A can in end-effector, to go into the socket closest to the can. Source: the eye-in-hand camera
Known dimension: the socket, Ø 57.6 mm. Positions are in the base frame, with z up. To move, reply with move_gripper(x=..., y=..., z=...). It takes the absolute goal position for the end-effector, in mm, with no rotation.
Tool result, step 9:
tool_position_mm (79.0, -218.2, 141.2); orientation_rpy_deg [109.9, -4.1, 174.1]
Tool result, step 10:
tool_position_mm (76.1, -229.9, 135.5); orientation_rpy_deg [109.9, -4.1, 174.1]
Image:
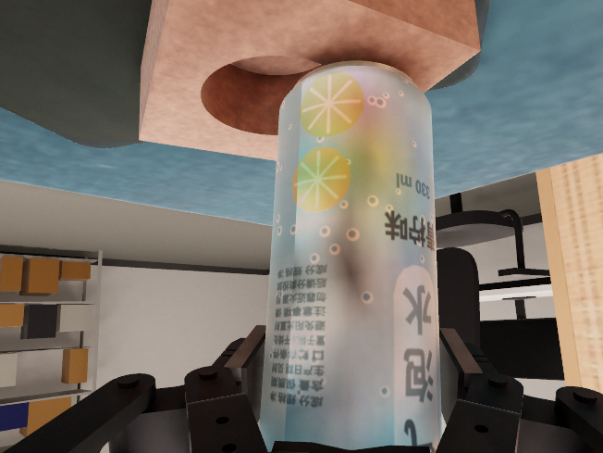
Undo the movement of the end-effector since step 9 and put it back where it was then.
move_gripper(x=79.0, y=-218.2, z=141.2)
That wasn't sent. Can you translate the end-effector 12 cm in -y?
move_gripper(x=76.1, y=-349.9, z=135.5)
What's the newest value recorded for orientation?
[109.9, -4.1, 174.1]
